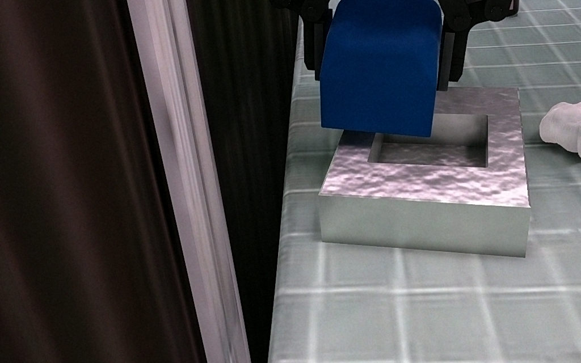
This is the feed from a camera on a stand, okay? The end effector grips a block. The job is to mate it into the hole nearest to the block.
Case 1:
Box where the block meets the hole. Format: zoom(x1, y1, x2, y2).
zoom(250, 0, 570, 320)
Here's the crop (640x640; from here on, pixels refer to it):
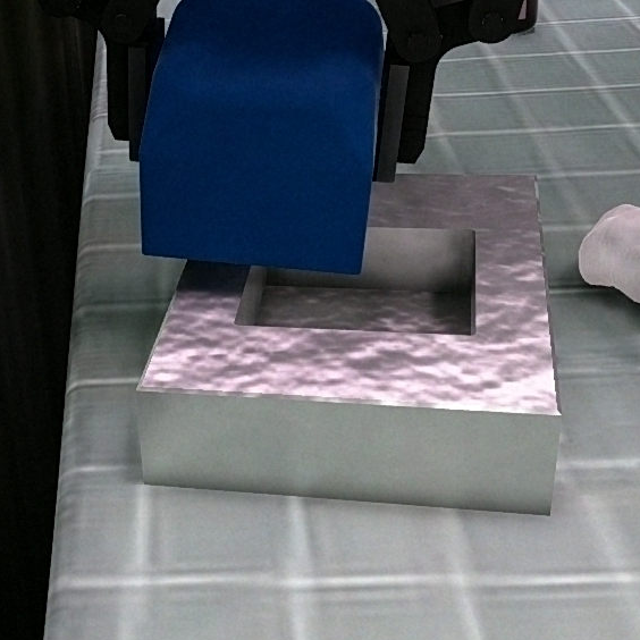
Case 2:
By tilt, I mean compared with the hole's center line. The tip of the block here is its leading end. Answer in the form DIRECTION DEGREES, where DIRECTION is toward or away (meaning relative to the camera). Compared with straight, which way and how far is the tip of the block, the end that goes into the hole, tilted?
away 12
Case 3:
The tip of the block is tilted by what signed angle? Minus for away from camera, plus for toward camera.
-12°
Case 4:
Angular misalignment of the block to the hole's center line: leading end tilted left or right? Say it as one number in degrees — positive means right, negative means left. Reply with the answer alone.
-4
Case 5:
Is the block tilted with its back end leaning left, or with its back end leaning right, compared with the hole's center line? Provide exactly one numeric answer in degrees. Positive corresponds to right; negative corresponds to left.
+4
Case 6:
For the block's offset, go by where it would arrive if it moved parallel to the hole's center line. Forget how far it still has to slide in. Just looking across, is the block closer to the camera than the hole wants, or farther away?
farther away
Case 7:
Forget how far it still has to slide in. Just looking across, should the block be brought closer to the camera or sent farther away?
closer
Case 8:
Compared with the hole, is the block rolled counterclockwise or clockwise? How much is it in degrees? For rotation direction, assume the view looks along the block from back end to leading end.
1° counterclockwise
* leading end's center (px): x=261, y=199
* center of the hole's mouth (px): x=360, y=275
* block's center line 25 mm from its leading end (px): x=265, y=130
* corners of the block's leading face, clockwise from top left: x=175, y=134, x=373, y=149, x=360, y=275, x=140, y=254
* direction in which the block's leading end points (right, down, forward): [0.06, 0.72, 0.69]
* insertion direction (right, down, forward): [0.09, 0.85, 0.51]
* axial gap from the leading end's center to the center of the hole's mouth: 17.4 mm
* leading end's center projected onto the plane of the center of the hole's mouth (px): x=262, y=250
